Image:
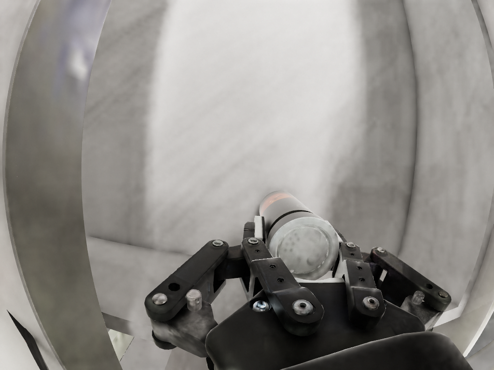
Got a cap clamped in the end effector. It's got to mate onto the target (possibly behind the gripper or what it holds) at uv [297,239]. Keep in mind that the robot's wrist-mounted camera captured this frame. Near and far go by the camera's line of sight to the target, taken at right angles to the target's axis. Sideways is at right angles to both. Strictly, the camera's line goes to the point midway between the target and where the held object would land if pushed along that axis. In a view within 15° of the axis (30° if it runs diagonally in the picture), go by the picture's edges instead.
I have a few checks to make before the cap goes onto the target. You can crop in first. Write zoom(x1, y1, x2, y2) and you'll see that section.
zoom(210, 170, 340, 300)
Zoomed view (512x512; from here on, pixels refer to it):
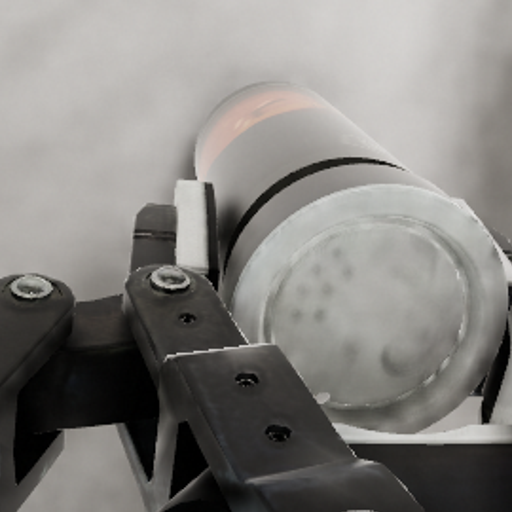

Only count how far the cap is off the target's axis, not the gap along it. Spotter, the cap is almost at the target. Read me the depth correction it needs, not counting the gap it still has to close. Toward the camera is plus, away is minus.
-2 mm

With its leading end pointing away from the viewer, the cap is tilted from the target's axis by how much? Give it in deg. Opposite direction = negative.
1
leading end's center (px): (354, 292)
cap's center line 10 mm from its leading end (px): (369, 318)
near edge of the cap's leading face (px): (292, 183)
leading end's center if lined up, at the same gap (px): (360, 303)
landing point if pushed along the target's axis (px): (339, 264)
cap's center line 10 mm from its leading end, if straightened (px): (370, 318)
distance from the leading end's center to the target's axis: 2 mm
